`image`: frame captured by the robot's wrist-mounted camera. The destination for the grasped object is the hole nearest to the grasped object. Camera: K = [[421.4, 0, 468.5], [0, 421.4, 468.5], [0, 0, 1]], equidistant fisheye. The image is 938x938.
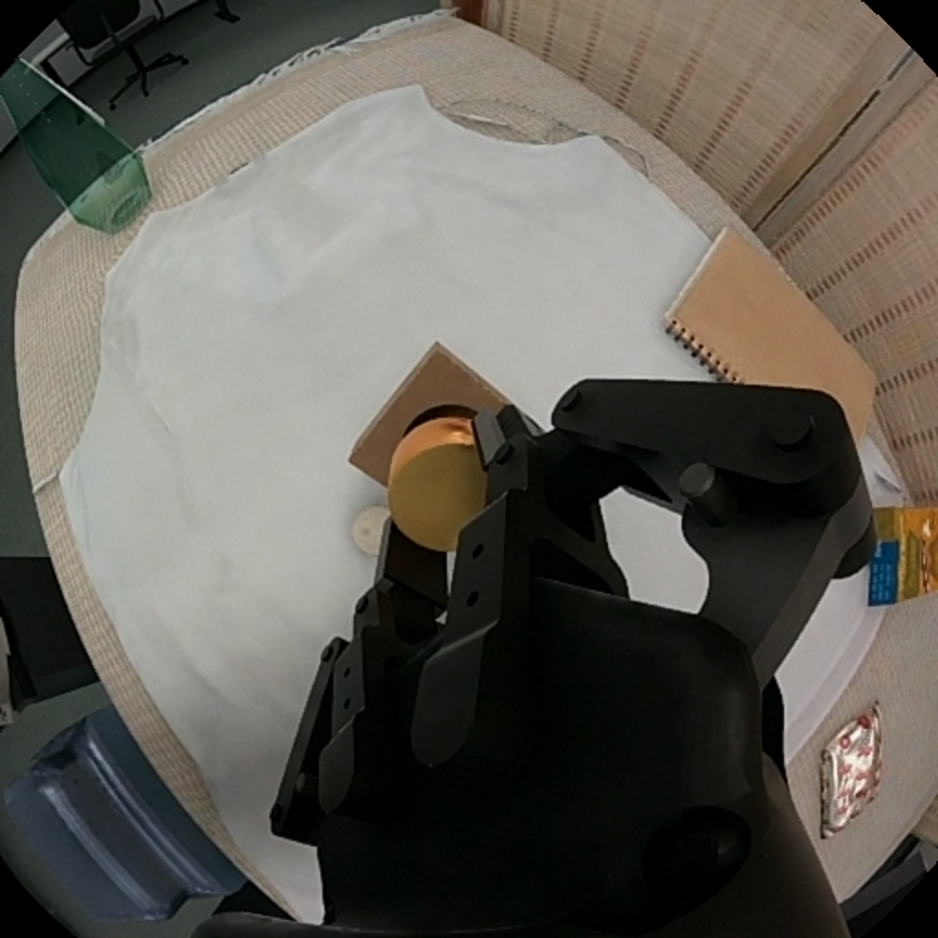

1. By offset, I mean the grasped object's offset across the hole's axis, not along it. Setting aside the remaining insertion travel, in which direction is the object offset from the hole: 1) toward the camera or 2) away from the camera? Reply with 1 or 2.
1
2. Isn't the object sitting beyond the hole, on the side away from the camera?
No
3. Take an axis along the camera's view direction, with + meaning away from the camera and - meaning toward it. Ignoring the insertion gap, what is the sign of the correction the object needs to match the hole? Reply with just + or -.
+
